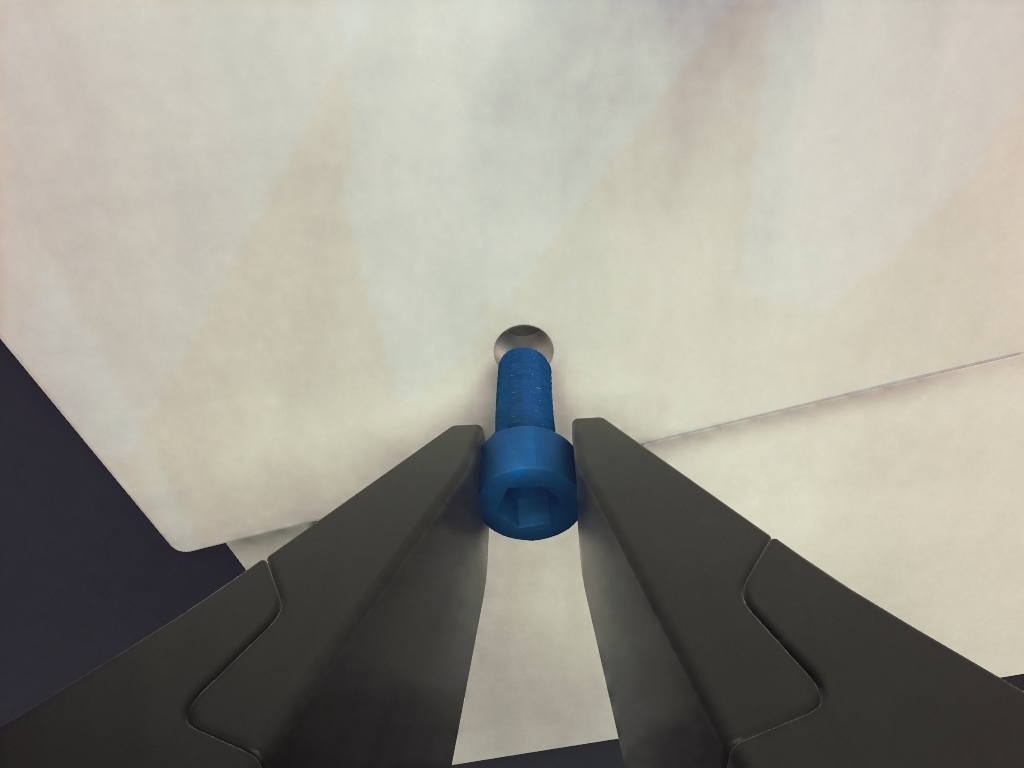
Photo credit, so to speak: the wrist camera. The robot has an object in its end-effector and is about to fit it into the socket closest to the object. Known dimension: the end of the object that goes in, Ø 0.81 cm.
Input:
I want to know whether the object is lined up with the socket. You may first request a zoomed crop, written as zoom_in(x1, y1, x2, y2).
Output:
zoom_in(380, 280, 630, 530)
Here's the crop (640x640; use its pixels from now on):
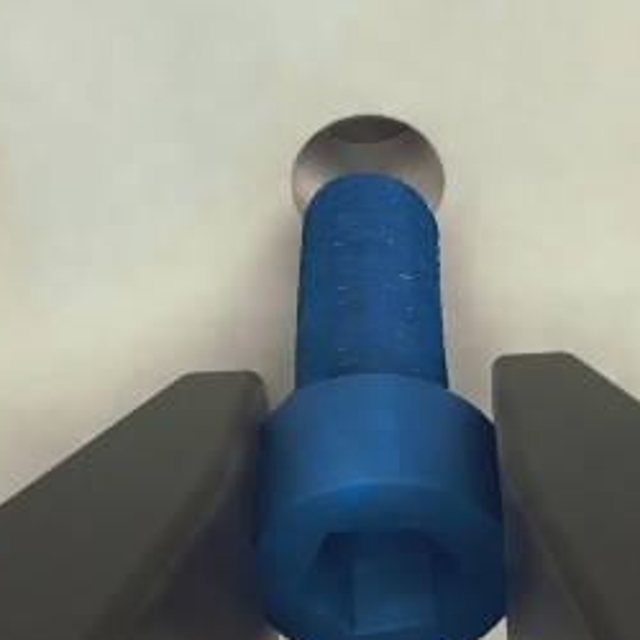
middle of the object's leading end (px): [370, 225]
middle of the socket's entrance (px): [367, 185]
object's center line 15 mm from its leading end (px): [376, 394]
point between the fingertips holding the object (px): [404, 417]
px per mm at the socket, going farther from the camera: 14.6
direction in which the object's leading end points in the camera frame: [-0.01, -0.60, 0.80]
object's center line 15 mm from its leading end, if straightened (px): [373, 373]
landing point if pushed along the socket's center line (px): [369, 208]
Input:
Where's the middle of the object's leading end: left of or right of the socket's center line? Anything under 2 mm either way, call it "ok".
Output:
ok
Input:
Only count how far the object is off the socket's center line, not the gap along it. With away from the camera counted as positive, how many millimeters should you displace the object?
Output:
-2 mm
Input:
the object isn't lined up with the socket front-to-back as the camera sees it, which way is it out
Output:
back, away from the camera
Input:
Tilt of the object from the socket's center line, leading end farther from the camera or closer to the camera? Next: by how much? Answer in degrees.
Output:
5° closer
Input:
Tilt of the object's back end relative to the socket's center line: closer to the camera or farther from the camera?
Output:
farther
